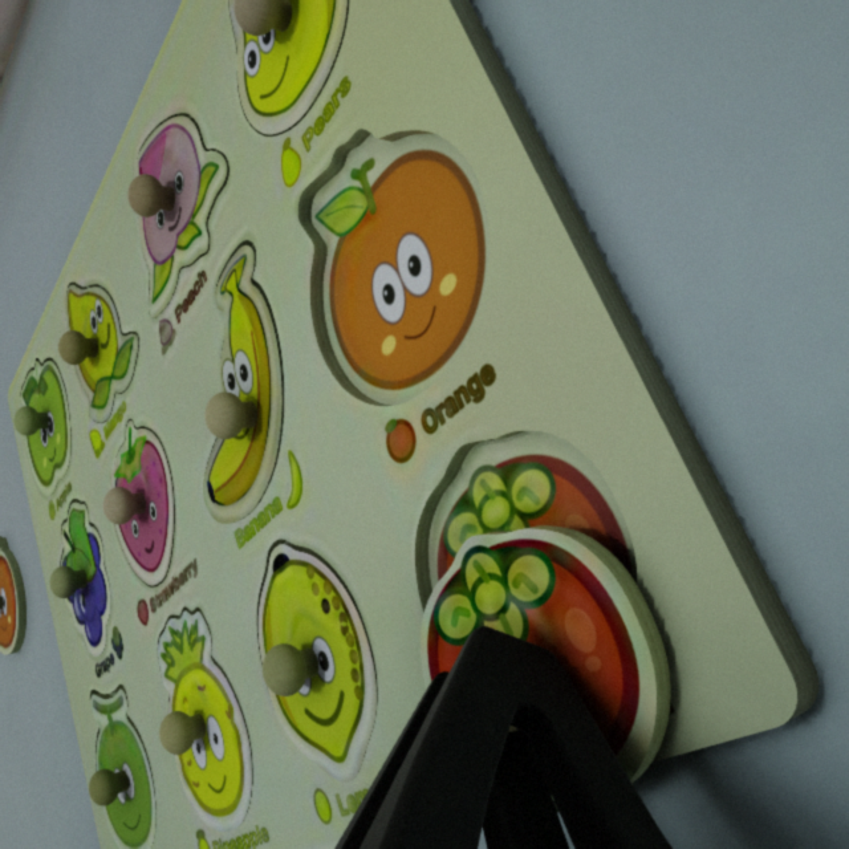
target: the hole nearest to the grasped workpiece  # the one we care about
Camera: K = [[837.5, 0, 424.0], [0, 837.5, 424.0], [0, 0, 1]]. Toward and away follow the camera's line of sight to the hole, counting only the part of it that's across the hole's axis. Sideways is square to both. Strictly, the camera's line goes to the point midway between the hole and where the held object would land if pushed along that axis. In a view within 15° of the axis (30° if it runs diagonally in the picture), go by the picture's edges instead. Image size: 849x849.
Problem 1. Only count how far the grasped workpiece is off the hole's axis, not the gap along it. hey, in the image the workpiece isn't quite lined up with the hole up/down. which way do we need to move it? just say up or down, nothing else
up
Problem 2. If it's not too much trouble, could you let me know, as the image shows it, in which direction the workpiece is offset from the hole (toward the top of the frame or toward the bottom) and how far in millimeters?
Toward the bottom of the frame, 16.1 mm
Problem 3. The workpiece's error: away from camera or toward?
Toward the camera.
